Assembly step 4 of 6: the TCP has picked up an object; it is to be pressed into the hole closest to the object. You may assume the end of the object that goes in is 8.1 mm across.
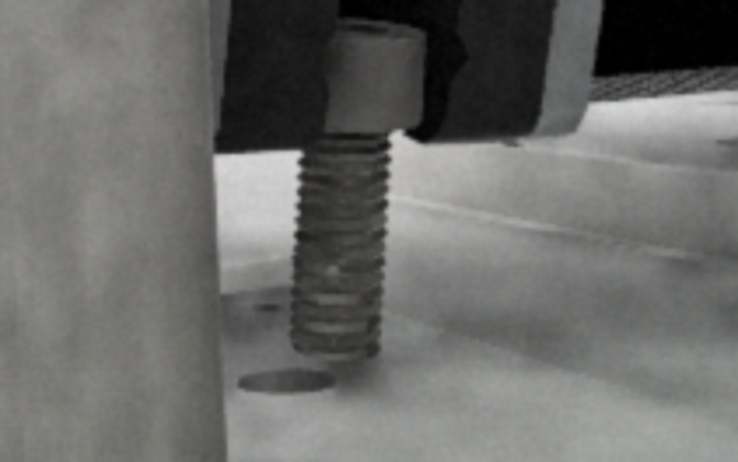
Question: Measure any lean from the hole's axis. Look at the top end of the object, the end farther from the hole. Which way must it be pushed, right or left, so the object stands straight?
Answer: Left
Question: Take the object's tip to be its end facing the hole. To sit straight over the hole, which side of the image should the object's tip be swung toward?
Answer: Right
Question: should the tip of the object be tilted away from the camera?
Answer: no
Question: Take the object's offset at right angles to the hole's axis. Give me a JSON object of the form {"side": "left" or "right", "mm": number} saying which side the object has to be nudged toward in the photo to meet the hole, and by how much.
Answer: {"side": "left", "mm": 4.3}
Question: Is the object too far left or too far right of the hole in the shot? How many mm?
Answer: Right, 4.3 mm
